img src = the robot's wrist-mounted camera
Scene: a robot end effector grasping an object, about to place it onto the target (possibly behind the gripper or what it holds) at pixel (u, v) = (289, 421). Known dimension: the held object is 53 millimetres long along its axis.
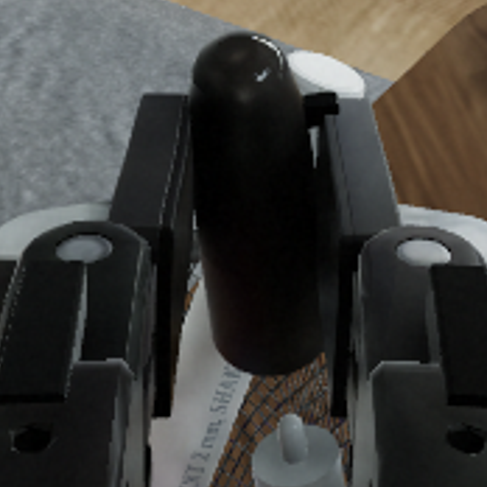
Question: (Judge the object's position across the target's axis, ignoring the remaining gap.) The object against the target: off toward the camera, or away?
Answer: away
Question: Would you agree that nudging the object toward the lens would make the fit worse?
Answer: No
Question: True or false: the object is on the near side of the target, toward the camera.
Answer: False
